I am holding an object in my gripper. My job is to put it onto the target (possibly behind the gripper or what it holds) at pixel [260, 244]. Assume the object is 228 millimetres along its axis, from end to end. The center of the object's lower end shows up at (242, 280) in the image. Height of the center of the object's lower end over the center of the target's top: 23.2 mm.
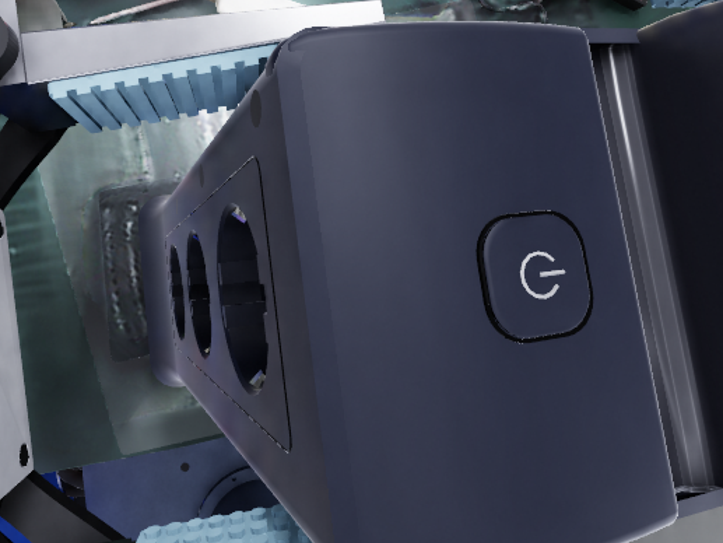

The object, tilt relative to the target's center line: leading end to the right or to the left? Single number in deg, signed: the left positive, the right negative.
9
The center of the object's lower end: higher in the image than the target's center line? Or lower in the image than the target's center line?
lower
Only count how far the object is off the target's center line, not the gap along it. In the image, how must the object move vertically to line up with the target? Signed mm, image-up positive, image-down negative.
+21.6 mm
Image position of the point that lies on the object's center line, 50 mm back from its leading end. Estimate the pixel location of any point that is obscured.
(267, 280)
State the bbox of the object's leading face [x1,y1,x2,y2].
[135, 184, 343, 391]
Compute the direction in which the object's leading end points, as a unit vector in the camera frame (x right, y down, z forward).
[-0.23, 0.13, 0.97]
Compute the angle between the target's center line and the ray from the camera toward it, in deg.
8°
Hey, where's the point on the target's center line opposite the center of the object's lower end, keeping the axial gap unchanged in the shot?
(264, 241)
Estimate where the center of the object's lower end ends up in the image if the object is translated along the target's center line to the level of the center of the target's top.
(238, 281)
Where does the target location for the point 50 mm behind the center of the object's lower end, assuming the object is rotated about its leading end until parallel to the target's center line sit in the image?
(250, 280)
